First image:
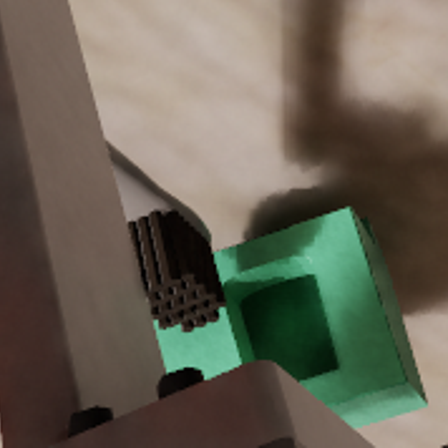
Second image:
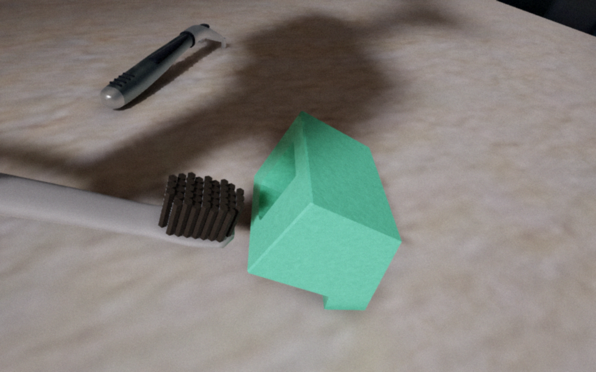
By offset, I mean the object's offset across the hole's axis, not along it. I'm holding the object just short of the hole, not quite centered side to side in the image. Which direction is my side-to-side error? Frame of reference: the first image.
Leftward.

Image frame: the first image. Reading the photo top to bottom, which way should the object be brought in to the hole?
Toward the bottom

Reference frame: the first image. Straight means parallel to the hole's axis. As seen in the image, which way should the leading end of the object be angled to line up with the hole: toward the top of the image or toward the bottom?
top

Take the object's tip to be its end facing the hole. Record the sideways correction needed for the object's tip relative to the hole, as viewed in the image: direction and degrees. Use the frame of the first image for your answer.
Left, 7°

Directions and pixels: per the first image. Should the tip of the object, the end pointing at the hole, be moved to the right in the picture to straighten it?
No
